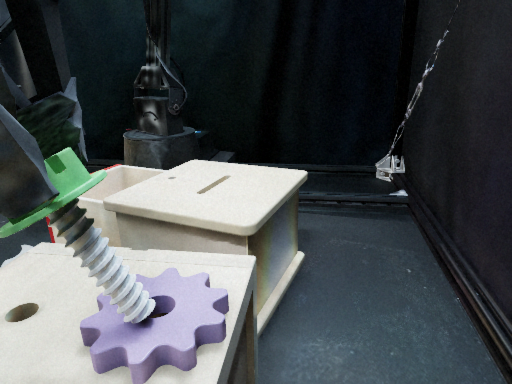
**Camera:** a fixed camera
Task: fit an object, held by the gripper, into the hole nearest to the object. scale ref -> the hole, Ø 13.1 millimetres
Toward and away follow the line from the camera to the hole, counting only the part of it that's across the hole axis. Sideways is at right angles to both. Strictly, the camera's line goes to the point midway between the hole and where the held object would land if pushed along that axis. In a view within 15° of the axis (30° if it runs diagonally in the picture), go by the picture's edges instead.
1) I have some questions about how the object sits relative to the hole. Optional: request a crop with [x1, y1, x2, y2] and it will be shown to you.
[20, 184, 220, 384]
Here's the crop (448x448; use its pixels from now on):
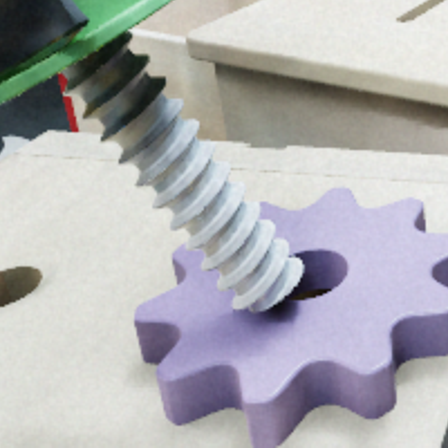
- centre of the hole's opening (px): (308, 273)
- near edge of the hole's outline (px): (312, 297)
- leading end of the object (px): (274, 286)
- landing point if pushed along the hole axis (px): (277, 306)
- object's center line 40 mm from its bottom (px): (117, 80)
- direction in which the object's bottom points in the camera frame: [0.45, 0.83, 0.32]
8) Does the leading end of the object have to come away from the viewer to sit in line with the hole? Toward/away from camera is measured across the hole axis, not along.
yes
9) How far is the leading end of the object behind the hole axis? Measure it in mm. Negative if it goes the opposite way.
-6.5
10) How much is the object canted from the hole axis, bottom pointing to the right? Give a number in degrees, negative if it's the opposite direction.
24
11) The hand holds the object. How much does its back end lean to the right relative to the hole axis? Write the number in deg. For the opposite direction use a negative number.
-24
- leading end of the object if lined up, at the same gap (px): (305, 254)
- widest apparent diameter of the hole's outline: 82 px
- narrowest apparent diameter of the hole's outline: 47 px
